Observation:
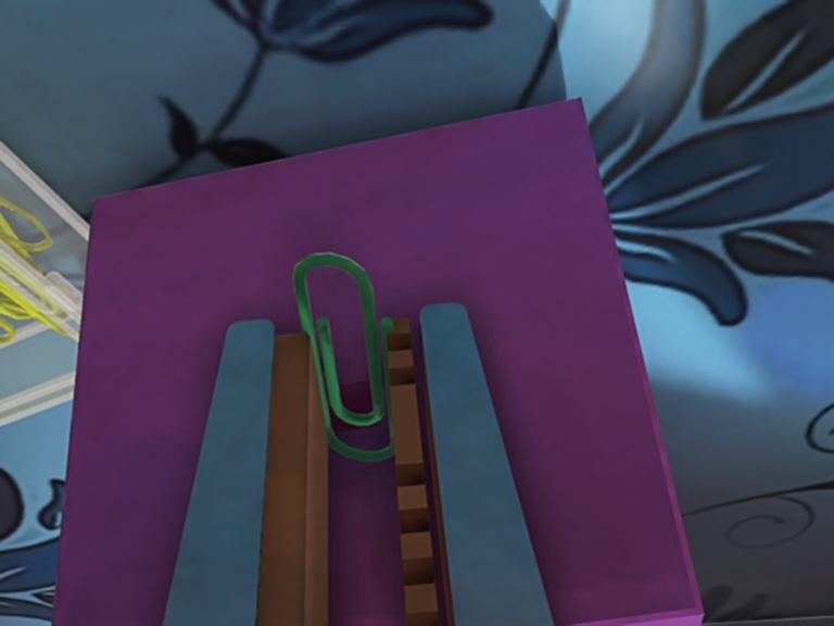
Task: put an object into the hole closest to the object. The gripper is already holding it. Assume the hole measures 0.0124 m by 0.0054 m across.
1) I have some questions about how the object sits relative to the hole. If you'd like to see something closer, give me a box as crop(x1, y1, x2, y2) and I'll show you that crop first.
crop(140, 200, 500, 560)
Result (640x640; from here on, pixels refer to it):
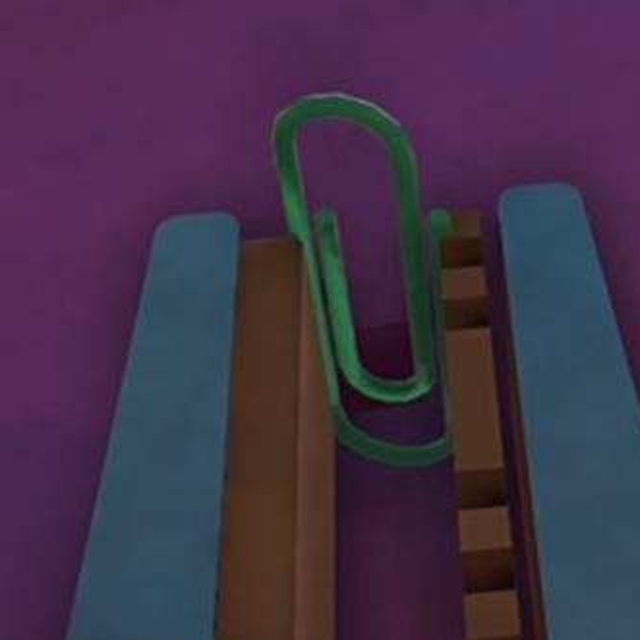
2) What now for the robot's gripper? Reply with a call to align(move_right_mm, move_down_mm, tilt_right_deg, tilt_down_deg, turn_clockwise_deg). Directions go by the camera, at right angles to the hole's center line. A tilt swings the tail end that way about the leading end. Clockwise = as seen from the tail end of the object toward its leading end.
align(-4.8, -6.1, -9, 13, -14)
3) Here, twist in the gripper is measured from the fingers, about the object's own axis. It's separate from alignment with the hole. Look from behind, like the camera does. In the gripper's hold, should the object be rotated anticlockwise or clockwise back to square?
It should be rotated anticlockwise by 15 degrees.
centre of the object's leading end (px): (399, 461)
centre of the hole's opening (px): (329, 375)
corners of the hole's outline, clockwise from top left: (229, 351), (426, 317), (433, 400), (231, 433)
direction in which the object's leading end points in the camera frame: [0.03, 0.66, 0.75]
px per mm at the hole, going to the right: 16.1
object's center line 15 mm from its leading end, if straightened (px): (324, 360)
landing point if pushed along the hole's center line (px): (403, 467)
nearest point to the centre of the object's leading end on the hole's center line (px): (323, 367)
